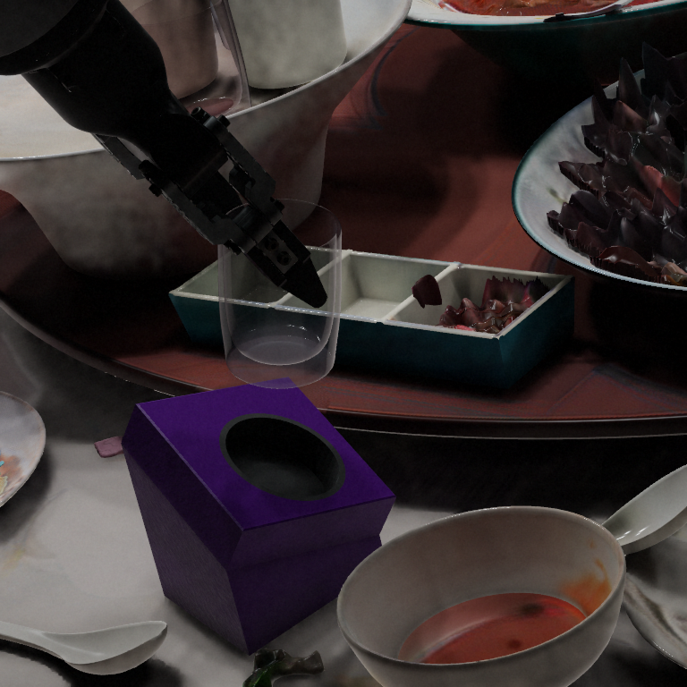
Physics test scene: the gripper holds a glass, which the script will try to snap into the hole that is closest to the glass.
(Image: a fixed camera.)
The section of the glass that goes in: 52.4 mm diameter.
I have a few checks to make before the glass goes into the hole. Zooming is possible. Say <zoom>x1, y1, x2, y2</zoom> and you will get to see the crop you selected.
<zoom>50, 180, 410, 540</zoom>
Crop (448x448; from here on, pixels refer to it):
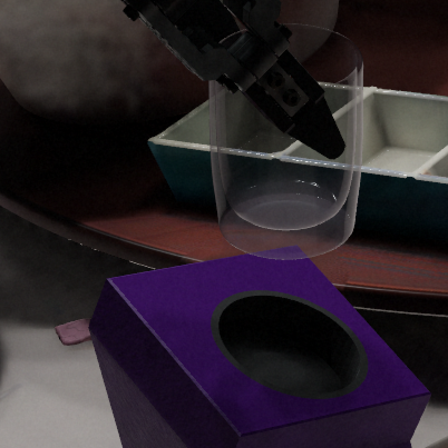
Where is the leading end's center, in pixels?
(286,226)
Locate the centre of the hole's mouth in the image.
(289,343)
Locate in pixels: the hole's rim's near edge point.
(273,384)
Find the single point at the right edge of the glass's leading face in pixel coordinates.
(353,233)
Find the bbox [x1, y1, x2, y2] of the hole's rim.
[218, 295, 360, 393]
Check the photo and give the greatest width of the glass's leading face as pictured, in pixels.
135 px
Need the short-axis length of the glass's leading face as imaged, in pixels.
68 px
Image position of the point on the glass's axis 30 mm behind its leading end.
(286,154)
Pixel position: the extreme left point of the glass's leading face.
(220,219)
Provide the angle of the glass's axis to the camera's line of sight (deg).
59°
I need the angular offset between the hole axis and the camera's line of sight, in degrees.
55°
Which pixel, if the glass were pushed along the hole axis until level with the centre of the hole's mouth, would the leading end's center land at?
(254,306)
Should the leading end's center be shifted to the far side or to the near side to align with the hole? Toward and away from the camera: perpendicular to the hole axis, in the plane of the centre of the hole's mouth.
Near side
